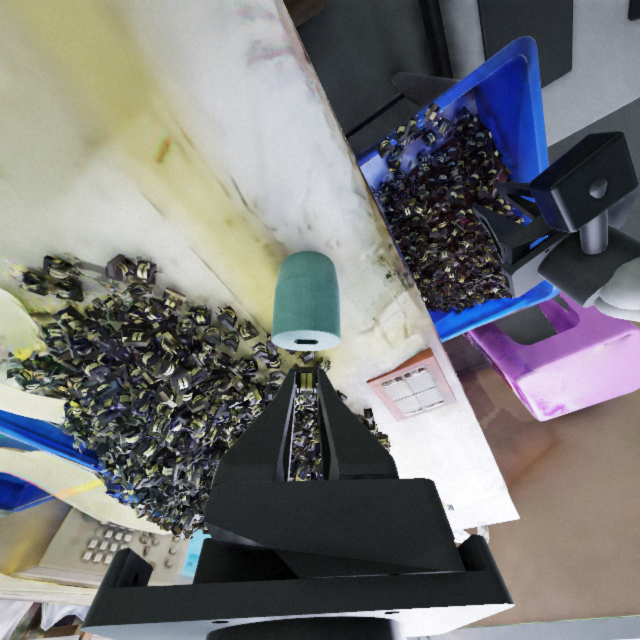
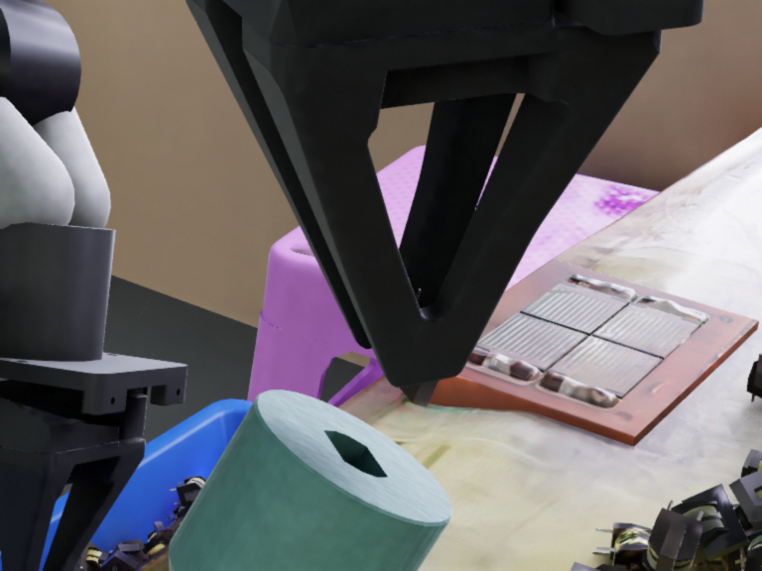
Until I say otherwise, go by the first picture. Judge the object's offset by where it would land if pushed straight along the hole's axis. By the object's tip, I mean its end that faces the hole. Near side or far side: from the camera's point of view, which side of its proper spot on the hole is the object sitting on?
Far side
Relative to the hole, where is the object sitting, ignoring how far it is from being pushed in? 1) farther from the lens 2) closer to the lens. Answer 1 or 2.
1
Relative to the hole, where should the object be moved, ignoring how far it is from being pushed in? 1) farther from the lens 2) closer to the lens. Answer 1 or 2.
2
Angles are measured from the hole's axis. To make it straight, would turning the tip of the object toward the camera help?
Yes
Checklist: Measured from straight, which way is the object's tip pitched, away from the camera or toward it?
The tip is pitched 8° away from the camera.
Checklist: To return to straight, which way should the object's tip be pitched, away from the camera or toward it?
The tip should be pitched 8° toward the camera.
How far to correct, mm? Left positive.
0.7 mm
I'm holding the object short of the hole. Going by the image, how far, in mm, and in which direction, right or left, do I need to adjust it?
0.7 mm, left
